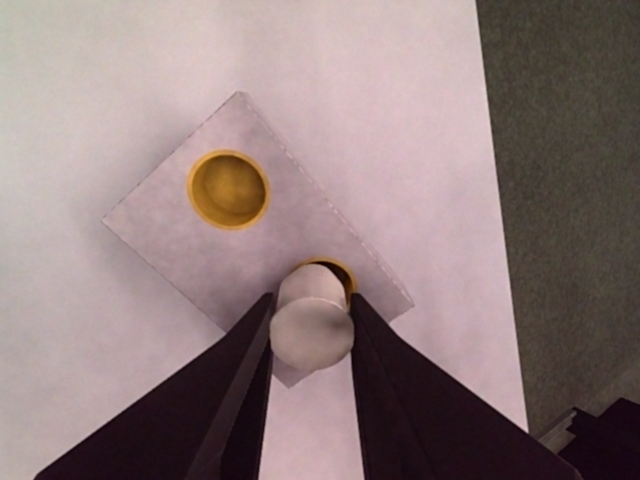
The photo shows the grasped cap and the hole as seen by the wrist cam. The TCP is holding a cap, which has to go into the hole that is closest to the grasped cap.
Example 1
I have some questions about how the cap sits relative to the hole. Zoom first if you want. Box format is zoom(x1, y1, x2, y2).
zoom(230, 220, 370, 360)
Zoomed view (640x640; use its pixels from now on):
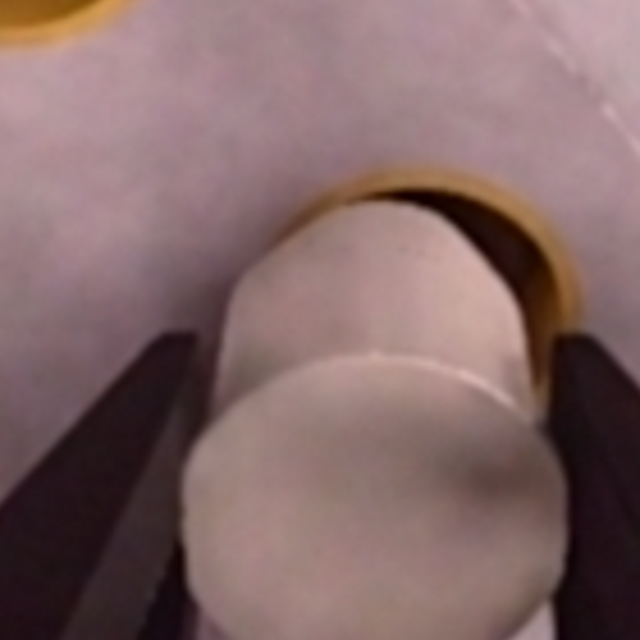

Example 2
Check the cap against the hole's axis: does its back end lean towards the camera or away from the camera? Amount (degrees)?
1.0° towards

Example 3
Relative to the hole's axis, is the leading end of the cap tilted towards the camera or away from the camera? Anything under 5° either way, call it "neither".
neither
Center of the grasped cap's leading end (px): (374, 335)
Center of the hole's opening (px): (415, 320)
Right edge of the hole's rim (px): (563, 315)
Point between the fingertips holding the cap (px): (376, 395)
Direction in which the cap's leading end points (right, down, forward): [-0.02, -0.36, 0.93]
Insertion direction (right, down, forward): [-0.03, -0.37, 0.93]
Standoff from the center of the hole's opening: 2.3 mm
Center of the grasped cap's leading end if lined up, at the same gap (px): (416, 335)
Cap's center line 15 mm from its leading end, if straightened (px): (375, 441)
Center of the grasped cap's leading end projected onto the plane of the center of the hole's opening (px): (373, 321)
